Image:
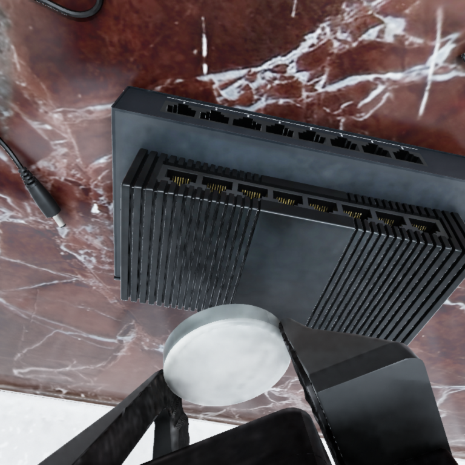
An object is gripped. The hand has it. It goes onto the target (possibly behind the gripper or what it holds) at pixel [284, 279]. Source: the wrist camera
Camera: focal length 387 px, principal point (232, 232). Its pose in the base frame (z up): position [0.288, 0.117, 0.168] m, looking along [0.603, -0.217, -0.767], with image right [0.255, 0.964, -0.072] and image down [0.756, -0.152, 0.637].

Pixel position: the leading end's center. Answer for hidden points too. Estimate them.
(225, 349)

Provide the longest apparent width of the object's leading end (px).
125 px

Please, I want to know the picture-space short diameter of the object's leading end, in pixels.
83 px

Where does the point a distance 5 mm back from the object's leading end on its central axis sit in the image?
(227, 359)

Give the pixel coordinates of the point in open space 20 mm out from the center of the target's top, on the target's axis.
(285, 316)

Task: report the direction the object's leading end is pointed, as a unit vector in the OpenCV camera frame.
[-0.18, -0.53, 0.83]

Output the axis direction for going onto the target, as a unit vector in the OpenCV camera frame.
[0.07, -0.64, 0.77]

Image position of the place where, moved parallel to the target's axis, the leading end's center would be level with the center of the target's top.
(231, 291)

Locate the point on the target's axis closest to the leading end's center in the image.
(286, 338)

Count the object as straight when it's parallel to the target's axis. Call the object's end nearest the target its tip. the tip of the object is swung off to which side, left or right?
left

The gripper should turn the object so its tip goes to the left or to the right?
So the tip goes to the right.

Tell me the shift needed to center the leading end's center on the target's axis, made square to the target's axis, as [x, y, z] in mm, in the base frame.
[-3.6, 24.3, 0.0]

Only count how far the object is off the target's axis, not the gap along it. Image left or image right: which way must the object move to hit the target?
Image right

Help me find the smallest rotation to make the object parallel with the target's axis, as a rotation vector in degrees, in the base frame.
[16, 3, 0]

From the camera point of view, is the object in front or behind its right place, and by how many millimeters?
Behind, 9 mm

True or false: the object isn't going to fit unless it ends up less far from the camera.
True

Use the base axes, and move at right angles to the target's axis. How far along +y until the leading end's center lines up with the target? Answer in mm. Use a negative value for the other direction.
24

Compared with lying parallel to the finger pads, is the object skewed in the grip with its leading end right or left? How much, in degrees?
0°

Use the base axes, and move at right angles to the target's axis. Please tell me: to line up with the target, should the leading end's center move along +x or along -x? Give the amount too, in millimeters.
-x, 4 mm

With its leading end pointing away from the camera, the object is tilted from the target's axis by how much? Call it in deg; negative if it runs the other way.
7

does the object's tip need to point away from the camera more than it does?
no
